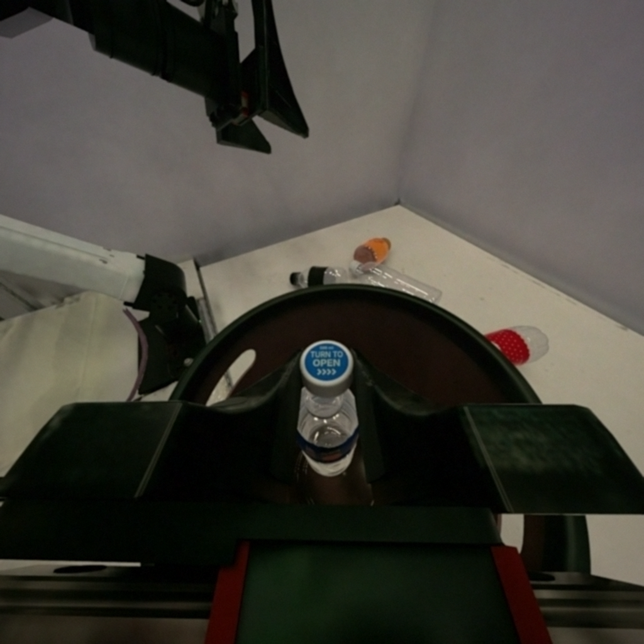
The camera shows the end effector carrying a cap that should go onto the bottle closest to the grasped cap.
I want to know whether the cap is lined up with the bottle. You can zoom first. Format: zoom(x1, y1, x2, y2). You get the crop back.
zoom(280, 340, 380, 440)
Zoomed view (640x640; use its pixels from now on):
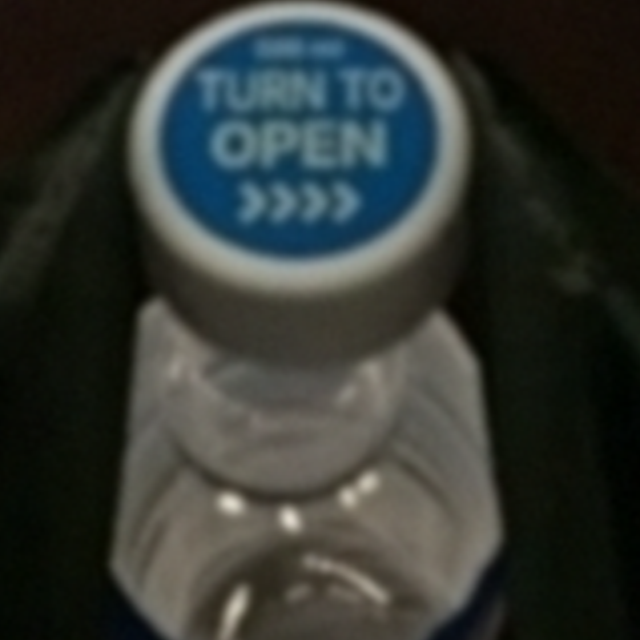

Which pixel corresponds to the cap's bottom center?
(302, 217)

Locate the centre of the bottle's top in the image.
(276, 313)

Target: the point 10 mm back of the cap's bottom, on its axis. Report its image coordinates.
(299, 161)

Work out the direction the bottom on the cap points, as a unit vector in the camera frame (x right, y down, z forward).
[0.04, 0.67, 0.74]

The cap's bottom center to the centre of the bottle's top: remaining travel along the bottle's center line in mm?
30.1 mm

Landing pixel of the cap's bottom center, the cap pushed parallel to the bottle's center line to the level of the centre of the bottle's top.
(312, 346)

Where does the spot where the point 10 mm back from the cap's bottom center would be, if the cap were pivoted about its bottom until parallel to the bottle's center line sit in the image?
(298, 164)

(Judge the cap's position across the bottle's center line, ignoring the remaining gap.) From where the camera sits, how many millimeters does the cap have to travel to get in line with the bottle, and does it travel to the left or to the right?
3.7 mm, to the left

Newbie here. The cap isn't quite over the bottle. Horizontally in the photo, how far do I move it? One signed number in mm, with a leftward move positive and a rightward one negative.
+3.7 mm

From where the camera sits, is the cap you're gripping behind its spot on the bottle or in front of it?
In front

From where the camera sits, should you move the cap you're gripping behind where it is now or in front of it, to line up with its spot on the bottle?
Behind

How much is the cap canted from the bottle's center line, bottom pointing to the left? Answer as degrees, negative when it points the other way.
1
